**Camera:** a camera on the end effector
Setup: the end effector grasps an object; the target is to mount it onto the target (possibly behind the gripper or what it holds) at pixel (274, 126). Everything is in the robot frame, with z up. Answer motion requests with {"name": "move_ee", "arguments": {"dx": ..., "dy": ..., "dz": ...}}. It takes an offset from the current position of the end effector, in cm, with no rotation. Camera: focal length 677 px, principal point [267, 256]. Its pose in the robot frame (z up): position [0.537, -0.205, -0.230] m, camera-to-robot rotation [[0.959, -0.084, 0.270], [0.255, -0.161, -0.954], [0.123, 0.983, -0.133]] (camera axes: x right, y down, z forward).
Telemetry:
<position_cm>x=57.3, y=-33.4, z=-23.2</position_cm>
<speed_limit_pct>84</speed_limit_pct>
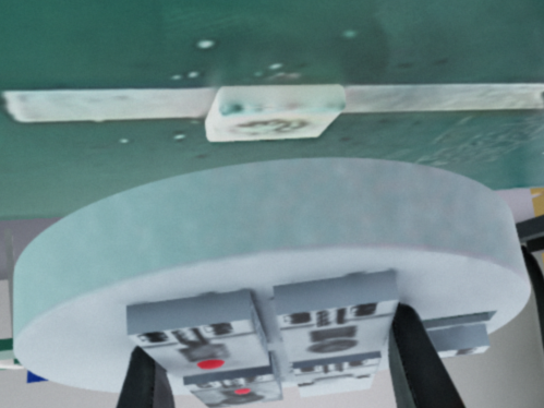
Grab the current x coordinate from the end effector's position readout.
57.3
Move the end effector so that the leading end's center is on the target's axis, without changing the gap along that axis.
{"name": "move_ee", "arguments": {"dx": 0.7, "dy": -0.6, "dz": 0.0}}
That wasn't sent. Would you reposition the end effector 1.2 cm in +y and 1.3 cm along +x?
{"name": "move_ee", "arguments": {"dx": 1.3, "dy": 1.2, "dz": 0.0}}
